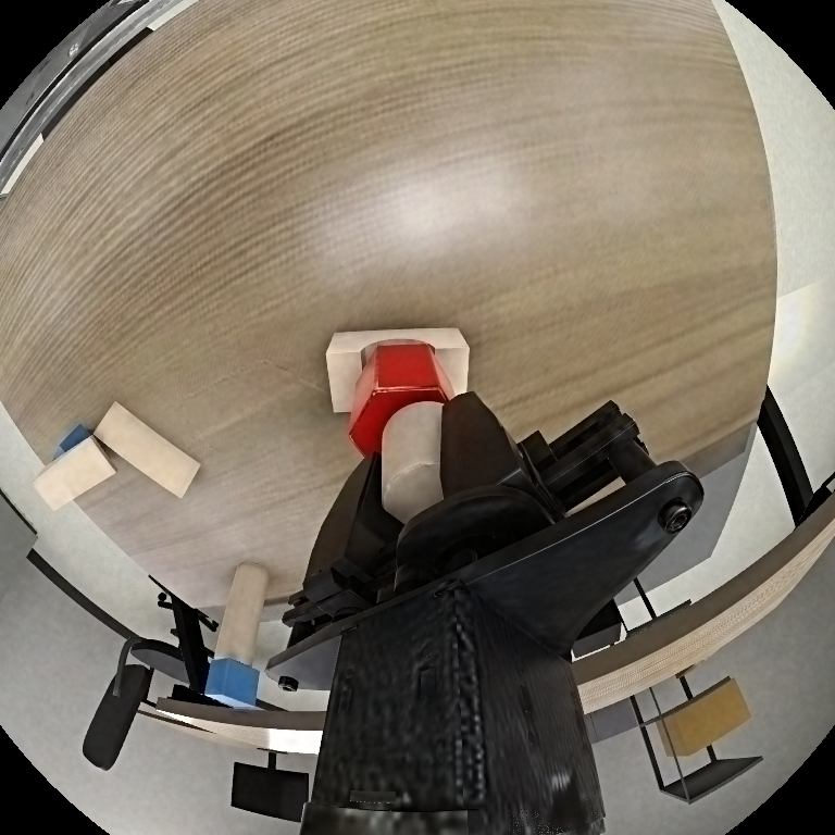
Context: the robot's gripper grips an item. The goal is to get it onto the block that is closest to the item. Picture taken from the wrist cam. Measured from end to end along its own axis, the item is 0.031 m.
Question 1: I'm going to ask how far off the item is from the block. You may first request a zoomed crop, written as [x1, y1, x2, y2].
[320, 310, 580, 570]
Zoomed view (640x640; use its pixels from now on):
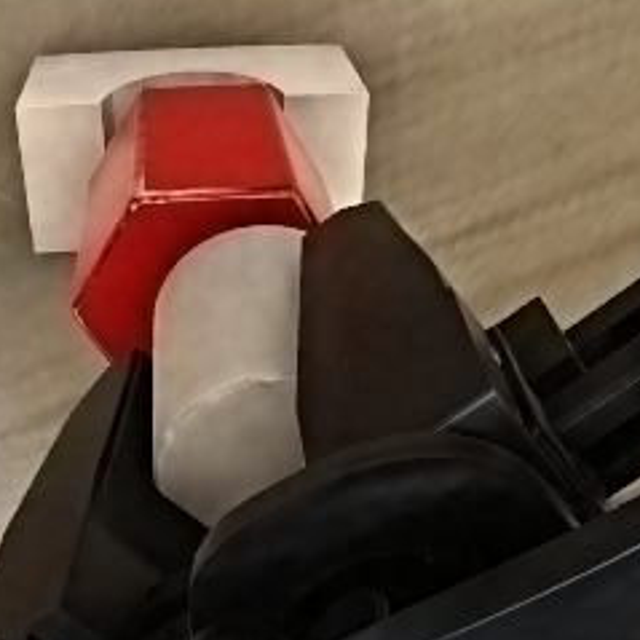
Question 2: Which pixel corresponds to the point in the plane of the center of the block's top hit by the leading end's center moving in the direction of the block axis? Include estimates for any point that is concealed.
(258, 303)
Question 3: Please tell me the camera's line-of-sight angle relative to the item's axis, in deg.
35°
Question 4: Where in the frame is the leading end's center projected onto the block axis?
(218, 324)
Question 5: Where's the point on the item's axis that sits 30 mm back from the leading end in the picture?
(285, 471)
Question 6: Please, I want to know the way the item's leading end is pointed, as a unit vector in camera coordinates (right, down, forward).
[-0.07, -0.52, 0.85]
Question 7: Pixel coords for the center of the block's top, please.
(217, 312)
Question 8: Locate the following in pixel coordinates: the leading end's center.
(260, 315)
